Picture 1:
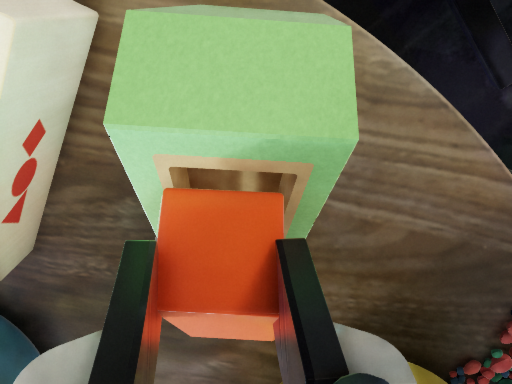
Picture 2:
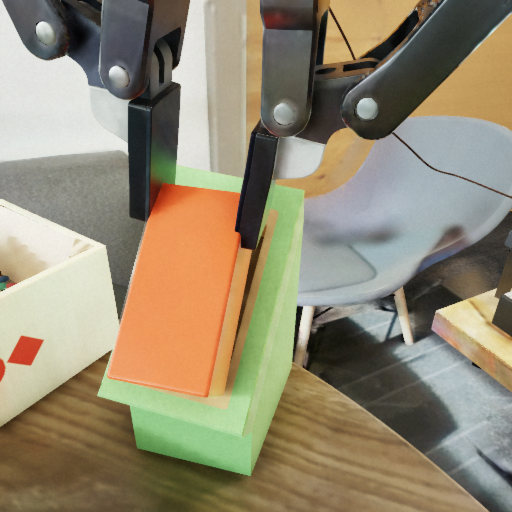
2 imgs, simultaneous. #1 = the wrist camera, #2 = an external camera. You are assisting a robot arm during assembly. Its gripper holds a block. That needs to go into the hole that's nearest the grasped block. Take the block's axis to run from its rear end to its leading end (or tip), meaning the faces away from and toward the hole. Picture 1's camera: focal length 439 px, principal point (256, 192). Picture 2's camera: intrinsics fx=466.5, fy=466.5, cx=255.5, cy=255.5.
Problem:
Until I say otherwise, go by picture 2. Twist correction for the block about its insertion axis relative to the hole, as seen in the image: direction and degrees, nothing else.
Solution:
clockwise 4.0°

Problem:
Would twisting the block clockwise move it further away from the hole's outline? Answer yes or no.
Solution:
No

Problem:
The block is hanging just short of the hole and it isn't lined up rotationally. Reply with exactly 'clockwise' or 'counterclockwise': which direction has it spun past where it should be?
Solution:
counterclockwise

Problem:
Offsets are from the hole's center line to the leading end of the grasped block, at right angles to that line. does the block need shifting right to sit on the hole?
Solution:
yes

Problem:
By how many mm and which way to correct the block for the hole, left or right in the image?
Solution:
1 mm right

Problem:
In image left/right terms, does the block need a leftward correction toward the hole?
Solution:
No

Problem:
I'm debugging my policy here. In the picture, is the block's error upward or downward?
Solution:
Downward

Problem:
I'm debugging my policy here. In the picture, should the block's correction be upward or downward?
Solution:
Upward
